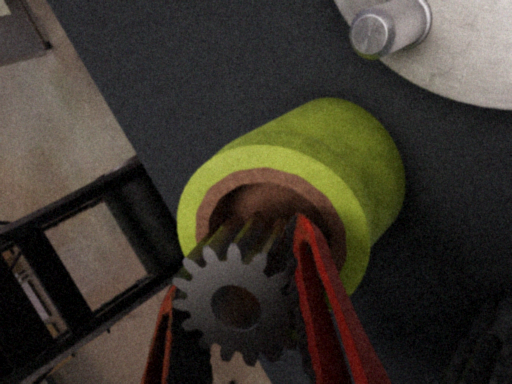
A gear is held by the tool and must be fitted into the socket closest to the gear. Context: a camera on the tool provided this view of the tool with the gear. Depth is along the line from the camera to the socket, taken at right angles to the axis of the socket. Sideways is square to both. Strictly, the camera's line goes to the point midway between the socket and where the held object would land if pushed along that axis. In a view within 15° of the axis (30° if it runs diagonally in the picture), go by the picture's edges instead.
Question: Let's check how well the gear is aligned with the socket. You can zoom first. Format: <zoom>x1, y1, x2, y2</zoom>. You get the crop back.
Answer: <zoom>70, 94, 360, 384</zoom>
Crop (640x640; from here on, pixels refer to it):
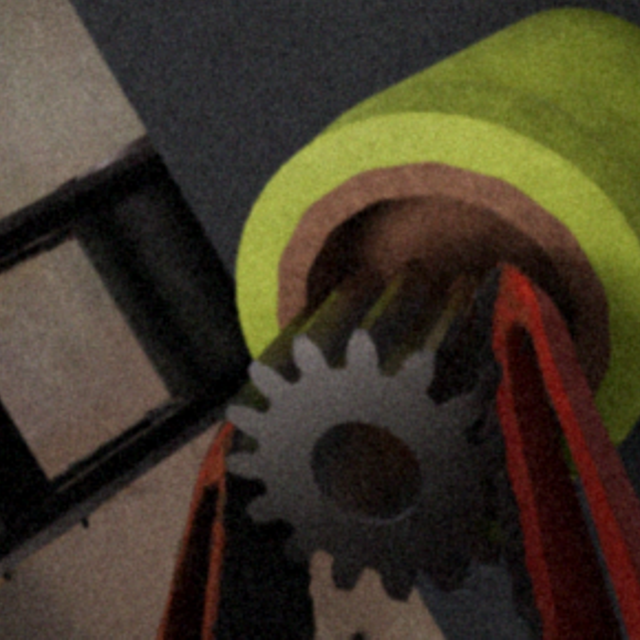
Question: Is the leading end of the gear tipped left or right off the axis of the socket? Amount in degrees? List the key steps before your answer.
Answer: Leading end at (418, 380)
20 mm back along its center line: (378, 451)
If it were straight, that would be at (381, 457)
The difference has a component of 4.8 px left
At about 7.26 px/mm, that's 4.8 / 7.26 = 0.7 mm
Its back end leans asin(0.7 / 20) = 2° that way, so its leading end points right
Answer: right, 2°
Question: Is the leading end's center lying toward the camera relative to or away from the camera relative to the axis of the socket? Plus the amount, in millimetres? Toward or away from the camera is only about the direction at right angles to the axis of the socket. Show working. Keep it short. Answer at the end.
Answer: Leading end at (418, 380), socket at (435, 325)
Gap along the axis ≈ 1.6 mm
Pushed straight in, it lands at (420, 374)
Its miss has a component of 51.4 px away from the camera
Scale that way ≈ 5.33 px/mm
Offset = 51.4 / 5.33 = 9.6 mm
Answer: away, 9.6 mm
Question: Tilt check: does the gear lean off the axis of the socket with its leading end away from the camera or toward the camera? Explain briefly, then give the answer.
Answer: If it were straight, the gear would be seen about 36° from end-on
It's seen about 34° from end-on
Its back end leans 36 - 34 = 2° toward the camera, so its leading end points away from the camera
Answer: away
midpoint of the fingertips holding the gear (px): (390, 380)
